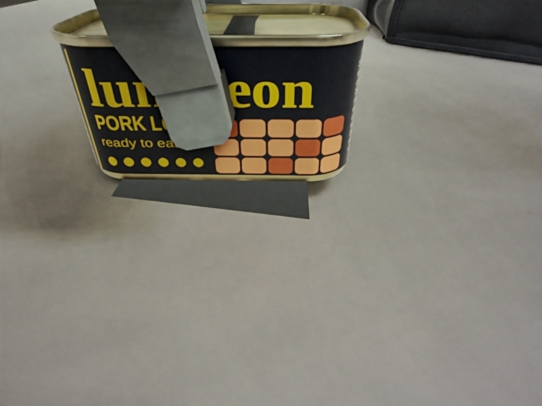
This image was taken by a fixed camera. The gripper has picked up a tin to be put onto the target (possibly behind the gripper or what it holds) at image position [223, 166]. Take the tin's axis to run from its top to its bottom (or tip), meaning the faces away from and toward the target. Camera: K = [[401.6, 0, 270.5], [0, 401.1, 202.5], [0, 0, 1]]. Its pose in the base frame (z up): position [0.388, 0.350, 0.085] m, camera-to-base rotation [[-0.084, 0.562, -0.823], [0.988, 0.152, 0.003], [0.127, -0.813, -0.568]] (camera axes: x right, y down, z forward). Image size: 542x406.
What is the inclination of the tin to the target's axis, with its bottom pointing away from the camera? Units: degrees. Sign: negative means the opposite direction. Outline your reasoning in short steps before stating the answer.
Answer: If it were straight, the tin would be seen about 62° from end-on
It's seen about 63° from end-on
Its top leans 63 - 62 = 1° farther from the camera, so its bottom points closer to the camera
Final answer: -1
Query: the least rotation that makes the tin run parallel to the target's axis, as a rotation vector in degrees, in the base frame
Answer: [-8, 0, 0]
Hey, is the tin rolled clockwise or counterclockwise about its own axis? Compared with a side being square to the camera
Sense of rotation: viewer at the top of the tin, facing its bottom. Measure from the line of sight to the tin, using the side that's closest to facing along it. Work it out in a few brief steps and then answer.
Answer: Across its bottom, its midline runs from (113, 150) to (341, 152)
Square to the camera, that would run from (108, 159) to (337, 143)
So it's rolled about 9° clockwise
Final answer: Clockwise
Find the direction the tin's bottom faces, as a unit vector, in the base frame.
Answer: [-0.01, 0.14, -0.99]
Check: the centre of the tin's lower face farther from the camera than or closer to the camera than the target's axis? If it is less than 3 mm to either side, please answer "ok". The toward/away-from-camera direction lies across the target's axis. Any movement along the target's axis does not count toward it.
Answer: ok
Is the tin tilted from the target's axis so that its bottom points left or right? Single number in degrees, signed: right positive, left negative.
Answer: 8
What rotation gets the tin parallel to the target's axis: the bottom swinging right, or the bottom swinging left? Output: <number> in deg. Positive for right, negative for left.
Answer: -8
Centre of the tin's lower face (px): (226, 151)
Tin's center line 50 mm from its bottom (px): (215, 18)
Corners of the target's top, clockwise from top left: (157, 124), (305, 144), (310, 221), (109, 196)
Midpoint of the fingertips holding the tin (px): (223, 101)
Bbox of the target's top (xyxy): [109, 124, 310, 221]
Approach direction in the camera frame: [-0.13, 0.81, 0.57]
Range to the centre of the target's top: 16.9 cm
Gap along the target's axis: 7.0 mm
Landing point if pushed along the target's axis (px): (225, 166)
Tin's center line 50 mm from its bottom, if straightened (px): (235, 19)
